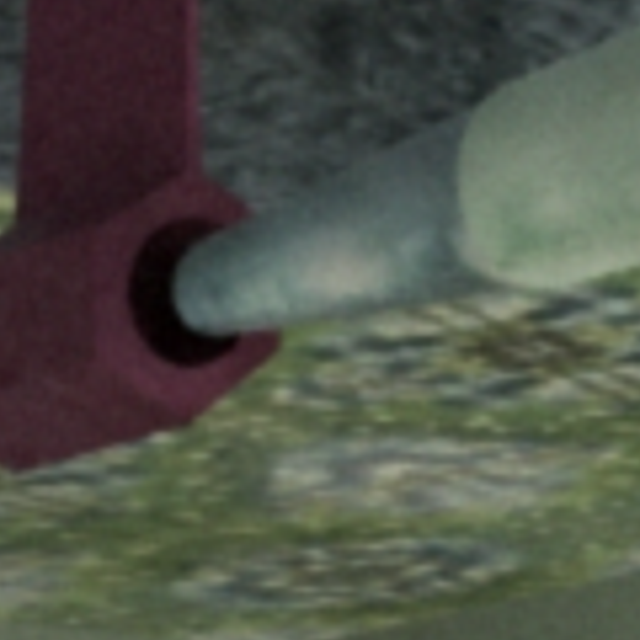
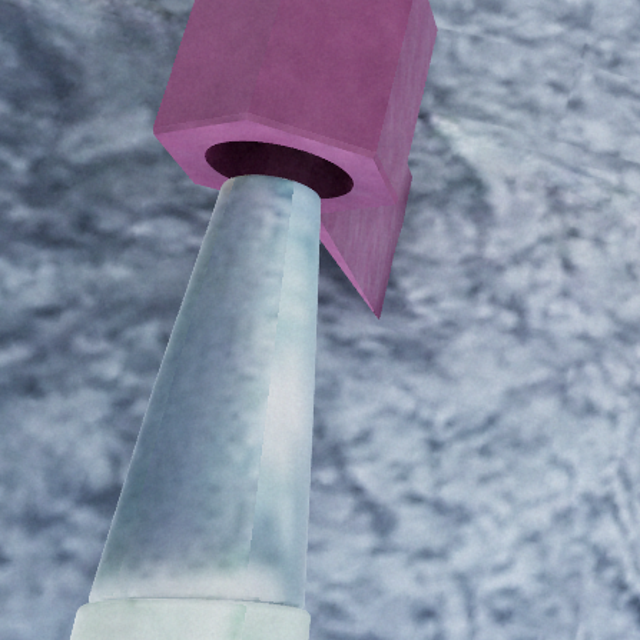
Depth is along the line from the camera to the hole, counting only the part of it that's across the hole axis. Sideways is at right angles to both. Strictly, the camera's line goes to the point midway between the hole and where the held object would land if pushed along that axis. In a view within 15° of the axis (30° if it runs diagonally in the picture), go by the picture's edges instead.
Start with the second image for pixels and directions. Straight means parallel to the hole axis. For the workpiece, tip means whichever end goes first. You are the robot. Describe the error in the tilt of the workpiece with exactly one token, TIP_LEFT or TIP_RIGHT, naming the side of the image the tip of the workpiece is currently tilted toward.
TIP_LEFT
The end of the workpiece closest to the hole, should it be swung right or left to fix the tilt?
It should be swung right.
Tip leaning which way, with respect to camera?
Away from the camera.
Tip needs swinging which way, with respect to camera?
Toward the camera.
